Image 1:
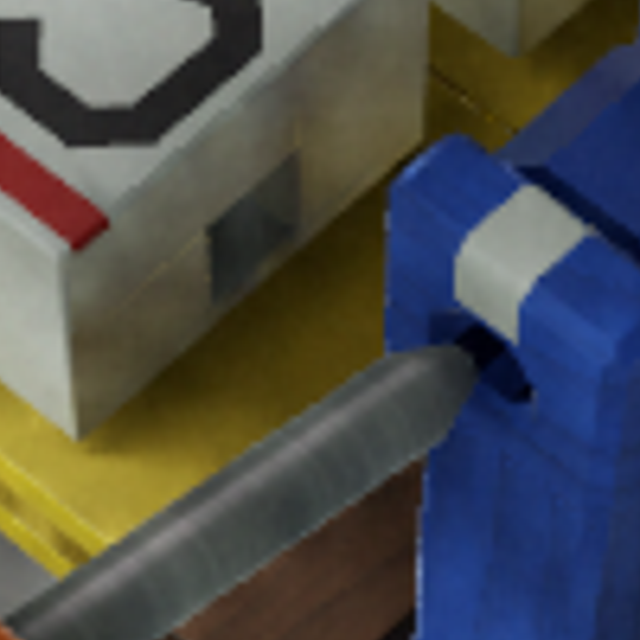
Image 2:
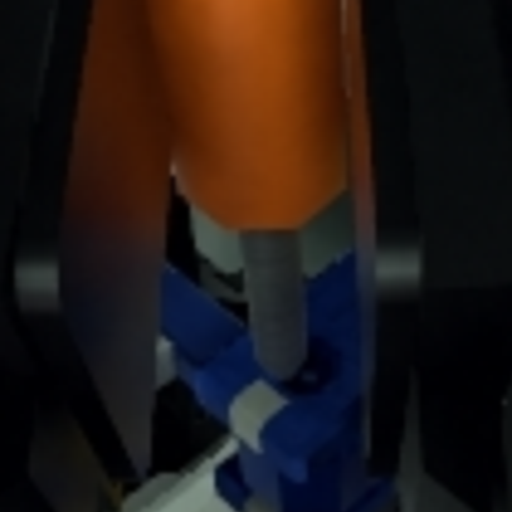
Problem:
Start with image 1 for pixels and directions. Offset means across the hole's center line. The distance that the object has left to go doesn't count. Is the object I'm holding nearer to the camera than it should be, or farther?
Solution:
It's nearer than it should be.

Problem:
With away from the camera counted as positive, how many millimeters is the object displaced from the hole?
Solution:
-3 mm

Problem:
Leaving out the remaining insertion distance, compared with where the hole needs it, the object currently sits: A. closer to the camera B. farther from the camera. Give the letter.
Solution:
A

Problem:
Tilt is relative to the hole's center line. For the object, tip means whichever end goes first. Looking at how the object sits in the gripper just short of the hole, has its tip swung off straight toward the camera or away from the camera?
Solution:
Its tip has swung 2° away from the camera.

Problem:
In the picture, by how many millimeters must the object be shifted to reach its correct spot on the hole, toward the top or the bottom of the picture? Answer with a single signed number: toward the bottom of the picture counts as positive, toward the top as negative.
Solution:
+1 mm

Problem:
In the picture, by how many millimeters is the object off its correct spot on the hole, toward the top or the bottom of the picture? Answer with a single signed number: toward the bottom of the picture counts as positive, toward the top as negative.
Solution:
-1 mm

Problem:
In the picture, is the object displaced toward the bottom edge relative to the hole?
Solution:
No

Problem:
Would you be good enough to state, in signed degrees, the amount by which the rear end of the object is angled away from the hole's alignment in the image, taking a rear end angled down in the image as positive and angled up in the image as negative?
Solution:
-6°

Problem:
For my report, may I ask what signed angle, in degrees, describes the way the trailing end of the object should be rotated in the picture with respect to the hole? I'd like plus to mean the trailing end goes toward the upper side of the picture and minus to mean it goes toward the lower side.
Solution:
-6°

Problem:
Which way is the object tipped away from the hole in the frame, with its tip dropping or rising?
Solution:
dropping
